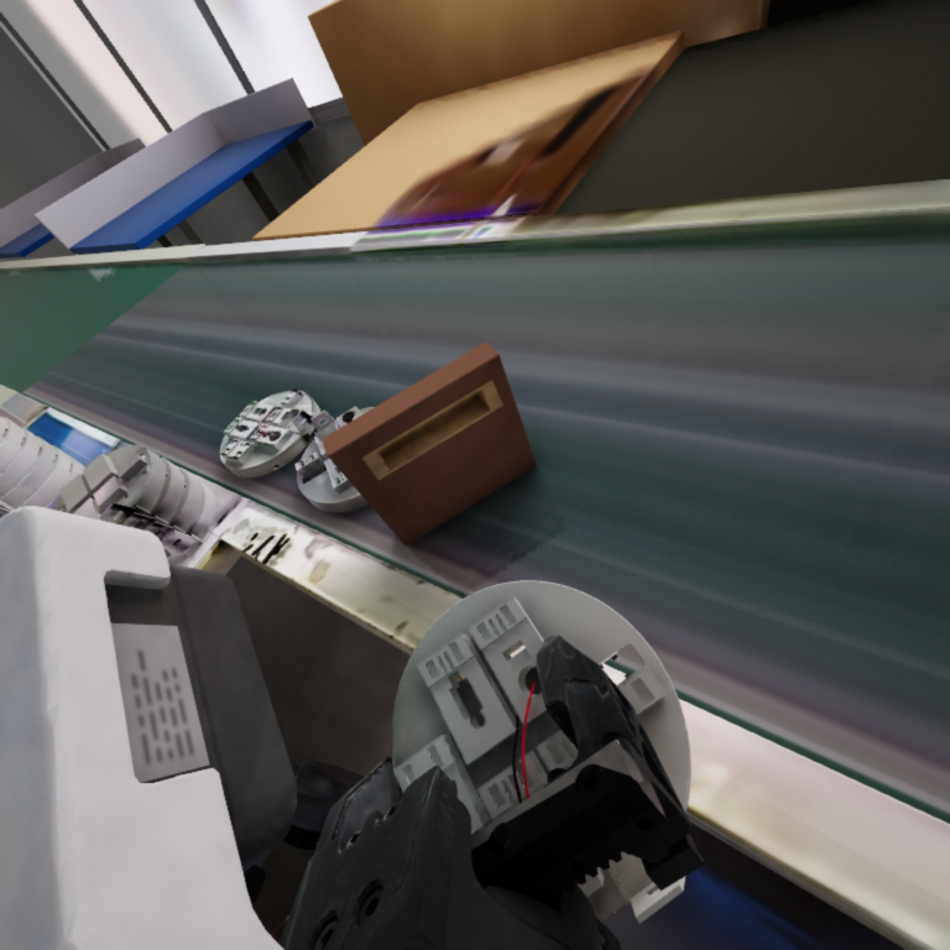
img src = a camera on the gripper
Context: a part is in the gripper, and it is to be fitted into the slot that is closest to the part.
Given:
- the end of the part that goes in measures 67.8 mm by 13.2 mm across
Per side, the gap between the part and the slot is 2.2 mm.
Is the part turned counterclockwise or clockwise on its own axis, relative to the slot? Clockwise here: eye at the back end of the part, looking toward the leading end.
counterclockwise
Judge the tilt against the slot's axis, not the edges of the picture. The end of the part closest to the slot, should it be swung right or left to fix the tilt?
It should be swung right.
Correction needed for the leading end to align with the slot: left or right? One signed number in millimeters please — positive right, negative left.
33.1
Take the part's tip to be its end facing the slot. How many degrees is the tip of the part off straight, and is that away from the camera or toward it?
13°, toward the camera
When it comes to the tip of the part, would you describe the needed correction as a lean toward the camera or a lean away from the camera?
Away
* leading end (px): [459, 606]
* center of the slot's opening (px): [434, 430]
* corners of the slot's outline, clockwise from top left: [375, 452], [482, 389], [490, 410], [389, 471]
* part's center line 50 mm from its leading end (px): [525, 721]
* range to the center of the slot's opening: 27.6 cm
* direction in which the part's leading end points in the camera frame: [-0.50, -0.71, 0.49]
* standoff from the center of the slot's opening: 110.4 mm
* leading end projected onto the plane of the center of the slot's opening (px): [383, 455]
